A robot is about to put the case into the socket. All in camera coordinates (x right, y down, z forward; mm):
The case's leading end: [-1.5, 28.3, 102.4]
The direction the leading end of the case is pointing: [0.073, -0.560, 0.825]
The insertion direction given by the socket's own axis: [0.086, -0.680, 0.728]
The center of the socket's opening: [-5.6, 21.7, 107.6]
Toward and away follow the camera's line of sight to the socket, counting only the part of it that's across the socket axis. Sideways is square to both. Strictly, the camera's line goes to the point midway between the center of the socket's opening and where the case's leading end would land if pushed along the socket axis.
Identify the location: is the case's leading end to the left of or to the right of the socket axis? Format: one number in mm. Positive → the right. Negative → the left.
+5

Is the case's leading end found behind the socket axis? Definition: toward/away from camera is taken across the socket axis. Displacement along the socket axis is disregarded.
yes

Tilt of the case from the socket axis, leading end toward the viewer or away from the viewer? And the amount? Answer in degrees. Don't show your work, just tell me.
9 degrees away
